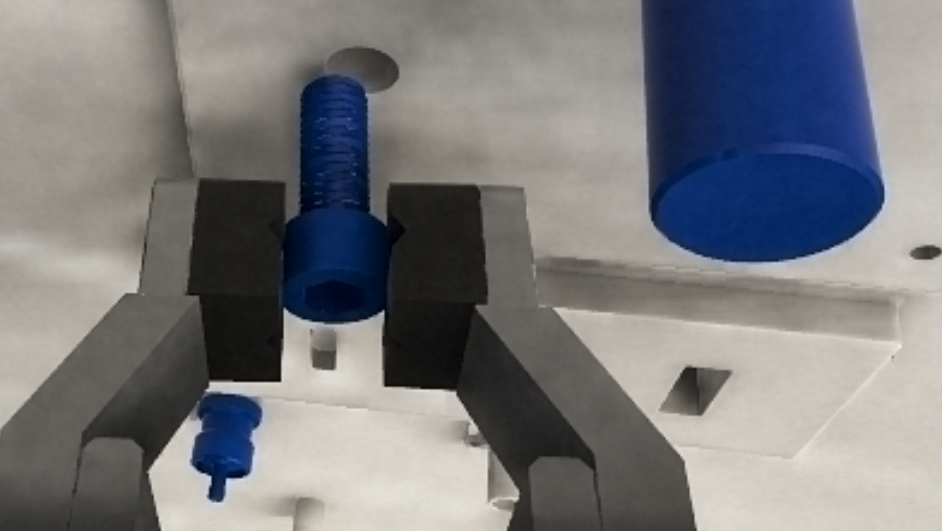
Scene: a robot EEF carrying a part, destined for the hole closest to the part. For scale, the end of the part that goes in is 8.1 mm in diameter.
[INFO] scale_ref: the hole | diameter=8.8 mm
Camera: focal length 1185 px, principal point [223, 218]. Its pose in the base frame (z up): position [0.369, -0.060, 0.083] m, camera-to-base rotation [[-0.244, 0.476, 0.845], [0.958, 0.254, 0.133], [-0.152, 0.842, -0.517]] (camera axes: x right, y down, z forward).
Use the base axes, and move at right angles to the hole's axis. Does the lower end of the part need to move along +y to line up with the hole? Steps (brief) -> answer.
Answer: Move right ≈ 2.9 mm, along [-0.26, 0.97, 0.00]
Move farther from the camera ≈ -0.8 mm, along [0.97, 0.26, 0.00]
y: 2.9 × 0.97 + -0.8 × 0.26 = 2.6 mm
Answer: yes
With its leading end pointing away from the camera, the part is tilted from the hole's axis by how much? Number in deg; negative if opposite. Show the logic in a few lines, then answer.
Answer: Leading end at [334, 96]
20 mm back along its center line: [334, 234]
If it were straight, that would be at [315, 235]
The difference has a component of 2.0 px closer to the camera
At about 4.56 px/mm, that's 2.0 / 4.56 = 0.4 mm
Its tail end leans asin(0.4 / 20) = 1° that way, so its leading end points farther from the camera
Answer: 1
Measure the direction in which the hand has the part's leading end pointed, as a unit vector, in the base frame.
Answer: [0.05, -0.10, -0.99]
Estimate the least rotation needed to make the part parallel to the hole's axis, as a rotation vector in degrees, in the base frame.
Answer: [5, 3, 0]
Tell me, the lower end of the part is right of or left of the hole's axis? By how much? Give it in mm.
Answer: left, 2.9 mm
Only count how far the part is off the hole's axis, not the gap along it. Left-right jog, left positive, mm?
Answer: -2.9 mm
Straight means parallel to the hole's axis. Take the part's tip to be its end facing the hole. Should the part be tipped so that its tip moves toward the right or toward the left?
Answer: Its tip should move toward the right.
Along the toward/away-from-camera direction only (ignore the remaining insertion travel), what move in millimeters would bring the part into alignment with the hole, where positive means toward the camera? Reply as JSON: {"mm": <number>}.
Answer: {"mm": 0.8}
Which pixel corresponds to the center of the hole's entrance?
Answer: [361, 71]
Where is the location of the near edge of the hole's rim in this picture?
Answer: [364, 48]
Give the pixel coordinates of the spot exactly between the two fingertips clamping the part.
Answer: [335, 205]
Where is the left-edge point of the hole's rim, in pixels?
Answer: [325, 67]
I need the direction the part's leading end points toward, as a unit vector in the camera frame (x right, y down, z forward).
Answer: [0.05, -0.84, 0.54]
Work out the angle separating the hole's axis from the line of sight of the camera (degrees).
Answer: 51°
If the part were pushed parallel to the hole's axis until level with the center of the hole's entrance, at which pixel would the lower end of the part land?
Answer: [337, 73]
